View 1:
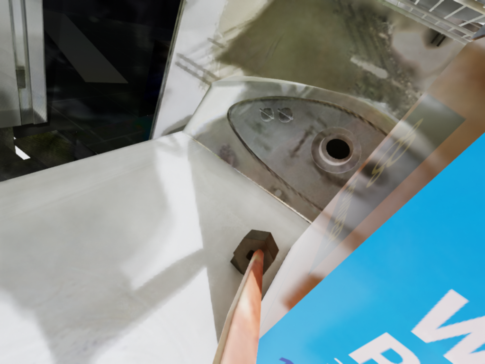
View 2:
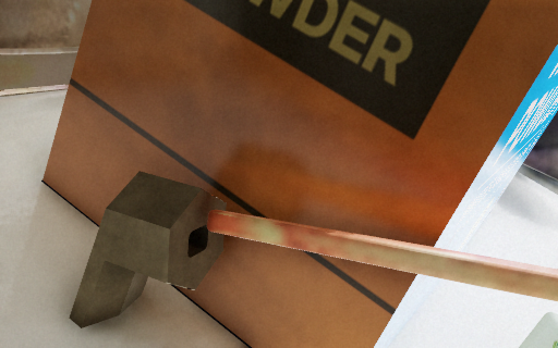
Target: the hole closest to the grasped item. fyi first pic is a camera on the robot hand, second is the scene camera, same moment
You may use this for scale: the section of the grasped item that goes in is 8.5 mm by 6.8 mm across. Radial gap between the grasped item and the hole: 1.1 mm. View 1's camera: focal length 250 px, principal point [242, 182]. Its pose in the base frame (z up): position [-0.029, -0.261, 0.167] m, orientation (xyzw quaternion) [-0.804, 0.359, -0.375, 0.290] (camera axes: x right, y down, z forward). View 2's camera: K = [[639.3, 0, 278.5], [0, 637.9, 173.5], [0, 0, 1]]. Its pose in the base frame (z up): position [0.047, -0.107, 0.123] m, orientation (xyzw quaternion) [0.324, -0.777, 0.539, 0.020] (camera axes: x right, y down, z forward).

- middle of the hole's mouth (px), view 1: [252, 257]
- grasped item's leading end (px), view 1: [258, 252]
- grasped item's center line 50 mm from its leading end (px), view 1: [251, 287]
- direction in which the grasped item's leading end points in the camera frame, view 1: [0.16, -0.14, 0.98]
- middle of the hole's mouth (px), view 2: [198, 240]
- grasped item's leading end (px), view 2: [209, 219]
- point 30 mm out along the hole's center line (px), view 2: [280, 267]
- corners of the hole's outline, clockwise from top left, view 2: [188, 232], [208, 223], [207, 248], [187, 259]
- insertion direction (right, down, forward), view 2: [-0.87, -0.22, 0.44]
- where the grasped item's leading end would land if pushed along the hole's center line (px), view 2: [203, 217]
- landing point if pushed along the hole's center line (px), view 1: [259, 251]
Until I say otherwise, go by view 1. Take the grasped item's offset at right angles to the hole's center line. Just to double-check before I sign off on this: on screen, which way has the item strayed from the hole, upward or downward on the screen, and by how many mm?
Upward, 5.1 mm
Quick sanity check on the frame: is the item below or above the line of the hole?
Above
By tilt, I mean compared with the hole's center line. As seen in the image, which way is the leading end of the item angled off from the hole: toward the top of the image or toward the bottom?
top
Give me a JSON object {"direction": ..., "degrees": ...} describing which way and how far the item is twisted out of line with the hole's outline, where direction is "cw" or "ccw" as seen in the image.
{"direction": "cw", "degrees": 15.5}
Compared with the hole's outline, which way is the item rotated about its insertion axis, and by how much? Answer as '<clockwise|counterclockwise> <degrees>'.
clockwise 15.5
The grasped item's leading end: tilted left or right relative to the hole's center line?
left
